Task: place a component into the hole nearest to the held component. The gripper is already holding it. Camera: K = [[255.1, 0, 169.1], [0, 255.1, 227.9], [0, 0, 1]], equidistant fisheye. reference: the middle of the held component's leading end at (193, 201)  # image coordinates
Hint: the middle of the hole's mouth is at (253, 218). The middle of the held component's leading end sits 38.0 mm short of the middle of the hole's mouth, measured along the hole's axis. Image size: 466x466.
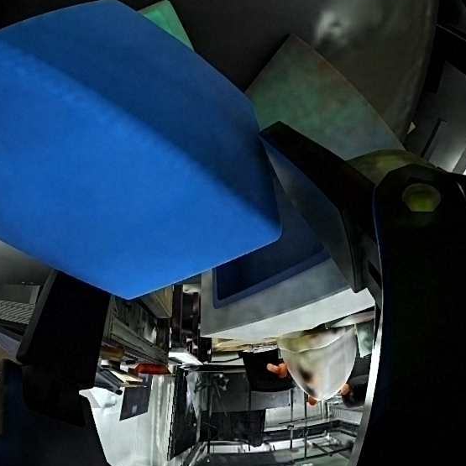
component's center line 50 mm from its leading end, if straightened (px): (35, 149)
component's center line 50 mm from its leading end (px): (49, 113)
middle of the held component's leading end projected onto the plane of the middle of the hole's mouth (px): (279, 233)
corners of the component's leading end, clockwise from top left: (156, 186), (257, 101), (286, 241), (128, 302)
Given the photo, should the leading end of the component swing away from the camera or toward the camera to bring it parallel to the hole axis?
toward
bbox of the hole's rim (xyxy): [212, 129, 327, 302]
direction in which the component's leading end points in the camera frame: [0.79, 0.44, 0.42]
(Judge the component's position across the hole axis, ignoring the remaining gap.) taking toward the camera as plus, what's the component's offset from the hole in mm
+19 mm
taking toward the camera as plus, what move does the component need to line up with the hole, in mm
-19 mm
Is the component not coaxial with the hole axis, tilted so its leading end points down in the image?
yes
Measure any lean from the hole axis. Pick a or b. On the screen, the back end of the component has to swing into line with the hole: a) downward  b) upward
a
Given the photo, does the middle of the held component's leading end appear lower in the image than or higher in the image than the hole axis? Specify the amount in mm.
lower, 2 mm
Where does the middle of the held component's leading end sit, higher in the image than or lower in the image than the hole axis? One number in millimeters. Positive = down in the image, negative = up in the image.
2
